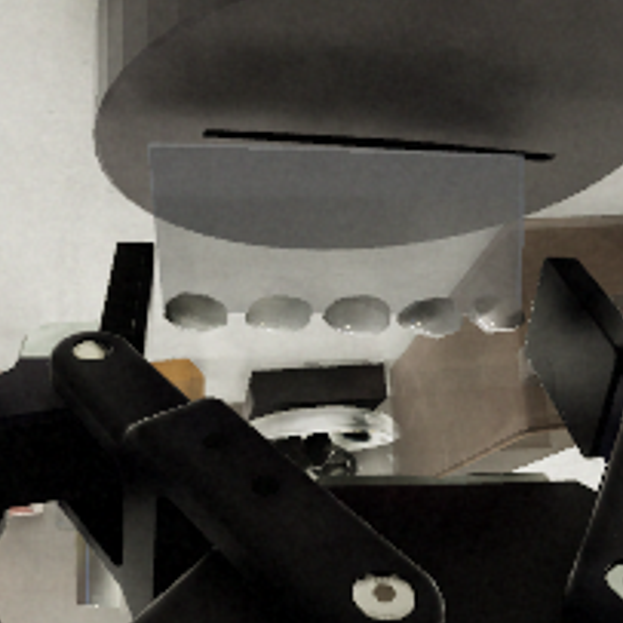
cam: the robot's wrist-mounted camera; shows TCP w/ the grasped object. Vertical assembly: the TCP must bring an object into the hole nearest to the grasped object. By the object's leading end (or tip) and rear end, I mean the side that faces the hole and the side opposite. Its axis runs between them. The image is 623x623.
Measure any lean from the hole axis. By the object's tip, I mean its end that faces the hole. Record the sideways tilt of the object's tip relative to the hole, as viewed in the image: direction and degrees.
Right, 2.4°

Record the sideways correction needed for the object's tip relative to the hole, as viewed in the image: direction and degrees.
Left, 2.4°

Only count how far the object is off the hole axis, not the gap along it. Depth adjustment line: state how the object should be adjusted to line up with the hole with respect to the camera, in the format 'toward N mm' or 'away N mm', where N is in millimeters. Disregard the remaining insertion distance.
away 9 mm

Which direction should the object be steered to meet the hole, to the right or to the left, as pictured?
It should be steered to the right.

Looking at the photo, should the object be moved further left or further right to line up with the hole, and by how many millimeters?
Further right, 9 mm

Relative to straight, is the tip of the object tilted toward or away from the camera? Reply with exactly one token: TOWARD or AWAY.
TOWARD

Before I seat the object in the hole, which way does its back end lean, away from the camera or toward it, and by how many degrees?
Away from the camera, by 7.9 degrees.
